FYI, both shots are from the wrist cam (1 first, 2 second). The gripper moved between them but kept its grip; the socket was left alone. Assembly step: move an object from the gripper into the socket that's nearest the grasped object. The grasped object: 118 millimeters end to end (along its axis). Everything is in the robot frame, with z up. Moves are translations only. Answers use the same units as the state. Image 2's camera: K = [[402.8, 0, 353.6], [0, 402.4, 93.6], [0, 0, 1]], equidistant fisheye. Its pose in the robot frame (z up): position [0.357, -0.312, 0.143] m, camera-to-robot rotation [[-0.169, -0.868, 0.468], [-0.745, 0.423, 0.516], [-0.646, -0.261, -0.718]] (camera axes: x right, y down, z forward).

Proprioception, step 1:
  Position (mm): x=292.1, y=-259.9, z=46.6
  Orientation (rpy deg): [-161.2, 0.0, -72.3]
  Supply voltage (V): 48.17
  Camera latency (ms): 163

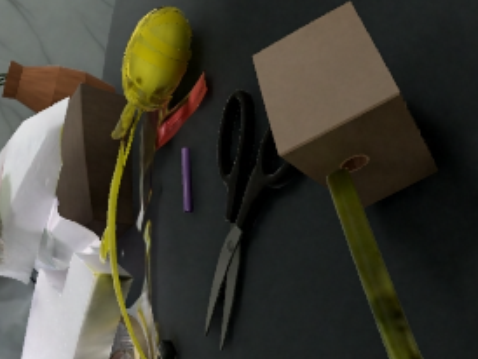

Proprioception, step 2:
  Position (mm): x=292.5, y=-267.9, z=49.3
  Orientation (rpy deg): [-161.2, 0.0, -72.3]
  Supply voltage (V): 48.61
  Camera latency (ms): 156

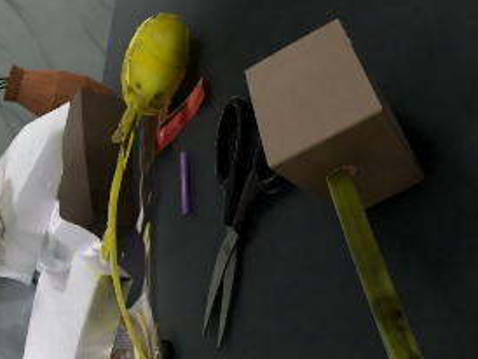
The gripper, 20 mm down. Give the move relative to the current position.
x=0.0, y=0.0, z=-20.0
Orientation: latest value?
[-161.2, 0.0, -72.3]
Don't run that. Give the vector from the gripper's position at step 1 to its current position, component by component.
x=0.4, y=-8.0, z=2.7
